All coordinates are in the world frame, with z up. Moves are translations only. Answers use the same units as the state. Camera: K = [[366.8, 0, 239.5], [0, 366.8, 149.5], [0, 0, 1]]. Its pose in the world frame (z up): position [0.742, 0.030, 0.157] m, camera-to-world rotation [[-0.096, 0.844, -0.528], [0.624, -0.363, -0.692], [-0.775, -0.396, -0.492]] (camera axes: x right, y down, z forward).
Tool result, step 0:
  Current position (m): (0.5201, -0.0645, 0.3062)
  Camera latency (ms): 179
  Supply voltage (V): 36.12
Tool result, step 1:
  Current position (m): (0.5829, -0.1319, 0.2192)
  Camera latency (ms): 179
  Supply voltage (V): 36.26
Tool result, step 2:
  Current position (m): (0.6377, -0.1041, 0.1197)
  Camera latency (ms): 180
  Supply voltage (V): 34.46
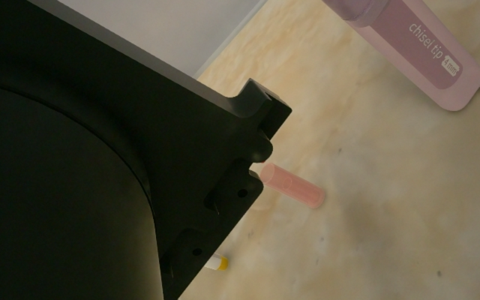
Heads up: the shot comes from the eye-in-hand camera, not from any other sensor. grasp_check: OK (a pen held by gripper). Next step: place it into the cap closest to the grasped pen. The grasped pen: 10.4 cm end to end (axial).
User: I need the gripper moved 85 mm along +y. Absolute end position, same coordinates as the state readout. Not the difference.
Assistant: (0.6377, -0.0191, 0.1197)
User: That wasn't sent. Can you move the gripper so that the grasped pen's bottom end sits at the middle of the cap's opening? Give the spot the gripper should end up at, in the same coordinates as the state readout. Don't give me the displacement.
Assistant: (0.6409, -0.1085, 0.1142)
